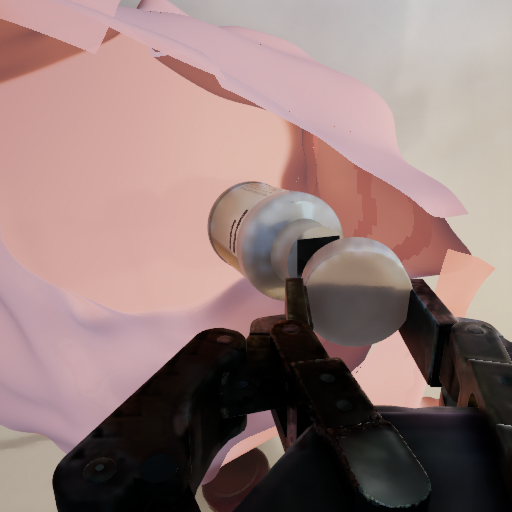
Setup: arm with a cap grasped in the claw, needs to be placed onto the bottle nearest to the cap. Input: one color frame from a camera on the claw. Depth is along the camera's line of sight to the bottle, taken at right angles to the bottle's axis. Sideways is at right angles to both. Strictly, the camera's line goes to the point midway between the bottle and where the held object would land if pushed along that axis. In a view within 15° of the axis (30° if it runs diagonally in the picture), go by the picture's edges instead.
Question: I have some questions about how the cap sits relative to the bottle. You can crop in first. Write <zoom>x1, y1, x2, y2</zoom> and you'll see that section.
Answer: <zoom>190, 180, 430, 420</zoom>
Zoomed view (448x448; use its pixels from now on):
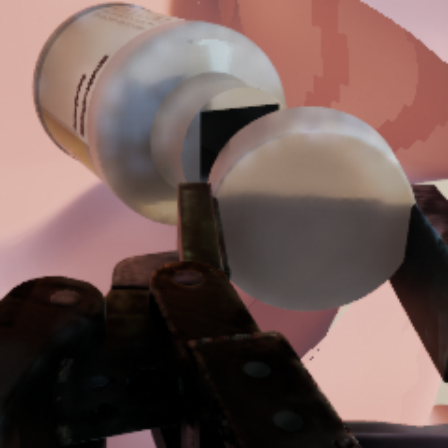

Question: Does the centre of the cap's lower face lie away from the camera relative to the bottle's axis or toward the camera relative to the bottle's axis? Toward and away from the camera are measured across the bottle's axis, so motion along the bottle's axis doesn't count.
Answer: Toward

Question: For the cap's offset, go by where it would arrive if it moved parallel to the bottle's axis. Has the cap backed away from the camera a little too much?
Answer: No

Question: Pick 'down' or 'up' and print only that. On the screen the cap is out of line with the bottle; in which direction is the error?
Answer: down

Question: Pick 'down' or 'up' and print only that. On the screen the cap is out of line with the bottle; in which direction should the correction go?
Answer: up

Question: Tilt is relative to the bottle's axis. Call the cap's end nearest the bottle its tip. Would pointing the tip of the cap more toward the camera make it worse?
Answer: No

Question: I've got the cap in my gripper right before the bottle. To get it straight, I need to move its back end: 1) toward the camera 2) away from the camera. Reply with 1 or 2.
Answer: 2

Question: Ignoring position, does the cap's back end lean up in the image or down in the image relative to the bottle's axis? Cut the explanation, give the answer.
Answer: Down

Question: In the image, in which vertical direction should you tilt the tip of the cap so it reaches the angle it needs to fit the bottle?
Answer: Down
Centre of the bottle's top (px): (240, 150)
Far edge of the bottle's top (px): (287, 174)
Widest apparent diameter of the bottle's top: 128 px
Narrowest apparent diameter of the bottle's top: 107 px
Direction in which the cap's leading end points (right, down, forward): [0.08, -0.39, 0.92]
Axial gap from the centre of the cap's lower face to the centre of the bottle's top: 0.0326 m
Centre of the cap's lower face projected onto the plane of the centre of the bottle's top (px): (226, 156)
